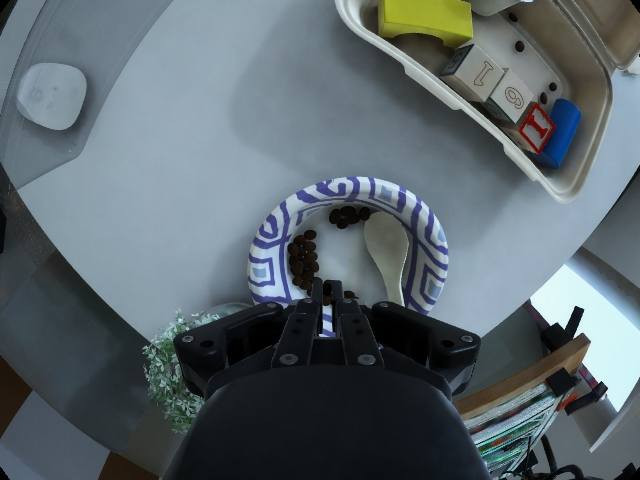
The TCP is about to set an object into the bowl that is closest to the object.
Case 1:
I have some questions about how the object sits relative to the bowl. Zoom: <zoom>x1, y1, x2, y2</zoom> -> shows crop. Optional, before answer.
<zoom>120, 100, 490, 470</zoom>
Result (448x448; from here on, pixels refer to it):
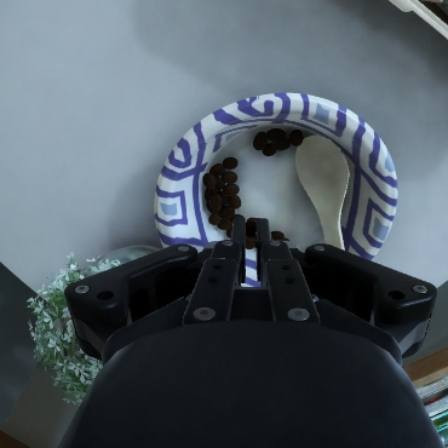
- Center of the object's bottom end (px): (251, 227)
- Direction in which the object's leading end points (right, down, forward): [-0.05, -0.14, 0.99]
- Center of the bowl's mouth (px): (280, 222)
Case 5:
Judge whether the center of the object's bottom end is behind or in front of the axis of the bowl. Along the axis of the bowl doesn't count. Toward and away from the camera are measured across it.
In front
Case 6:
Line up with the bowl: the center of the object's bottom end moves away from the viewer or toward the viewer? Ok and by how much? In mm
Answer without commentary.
4 mm away
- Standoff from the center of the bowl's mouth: 7 mm
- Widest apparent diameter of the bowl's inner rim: 218 px
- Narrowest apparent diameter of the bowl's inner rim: 185 px
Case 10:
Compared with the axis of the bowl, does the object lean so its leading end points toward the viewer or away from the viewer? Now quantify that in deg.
Can't tell exactly from this view: probably between 0° and 30° away. A closer look or another angle would help.
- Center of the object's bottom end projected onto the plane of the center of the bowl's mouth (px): (250, 221)
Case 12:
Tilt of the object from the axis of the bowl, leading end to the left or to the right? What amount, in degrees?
Unclear from this view: somewhere between 12° left and 18° right. A closer look or another angle would help.
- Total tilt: 16°
